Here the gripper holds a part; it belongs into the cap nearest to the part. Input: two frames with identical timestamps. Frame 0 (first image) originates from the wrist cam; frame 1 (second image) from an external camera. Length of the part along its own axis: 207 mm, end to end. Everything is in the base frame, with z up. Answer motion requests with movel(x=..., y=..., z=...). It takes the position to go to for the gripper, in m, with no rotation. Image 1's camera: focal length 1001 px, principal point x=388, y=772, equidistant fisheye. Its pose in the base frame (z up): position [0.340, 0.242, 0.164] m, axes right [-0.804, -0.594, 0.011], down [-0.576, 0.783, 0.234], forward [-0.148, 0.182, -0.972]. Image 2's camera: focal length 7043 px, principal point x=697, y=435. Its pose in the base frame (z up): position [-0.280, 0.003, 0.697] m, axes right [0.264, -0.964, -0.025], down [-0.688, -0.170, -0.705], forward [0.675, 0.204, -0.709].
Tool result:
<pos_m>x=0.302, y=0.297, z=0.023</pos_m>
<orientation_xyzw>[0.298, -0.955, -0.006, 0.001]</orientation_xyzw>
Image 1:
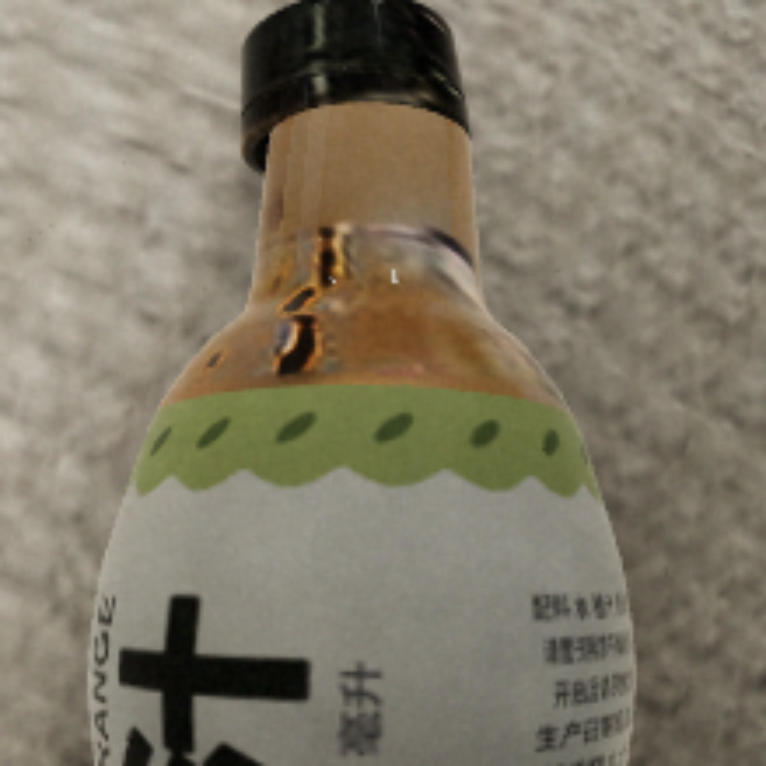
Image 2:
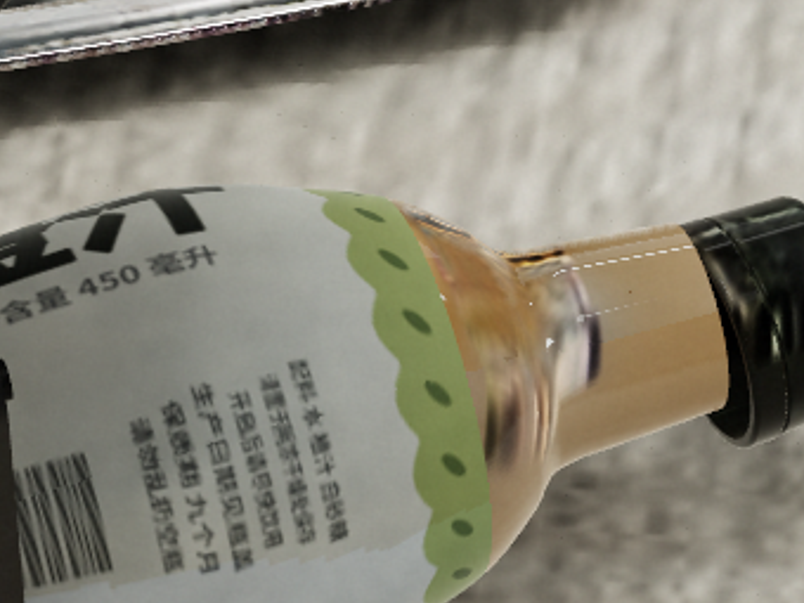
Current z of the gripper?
0.023 m
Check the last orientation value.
[0.298, -0.955, -0.006, 0.001]
